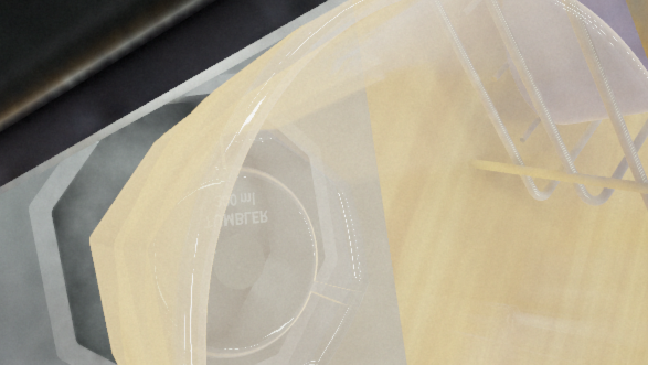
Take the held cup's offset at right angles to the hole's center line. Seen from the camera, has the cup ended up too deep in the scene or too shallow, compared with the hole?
Too deep

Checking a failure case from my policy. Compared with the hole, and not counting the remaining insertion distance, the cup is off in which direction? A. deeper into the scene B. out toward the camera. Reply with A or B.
A

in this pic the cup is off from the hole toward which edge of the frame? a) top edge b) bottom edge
b

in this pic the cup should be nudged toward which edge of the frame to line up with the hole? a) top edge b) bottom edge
a

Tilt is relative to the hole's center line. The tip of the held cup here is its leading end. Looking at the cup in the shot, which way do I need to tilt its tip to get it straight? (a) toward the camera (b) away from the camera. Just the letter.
a

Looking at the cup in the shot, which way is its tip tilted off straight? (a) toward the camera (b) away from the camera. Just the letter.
b

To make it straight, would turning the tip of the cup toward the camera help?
Yes
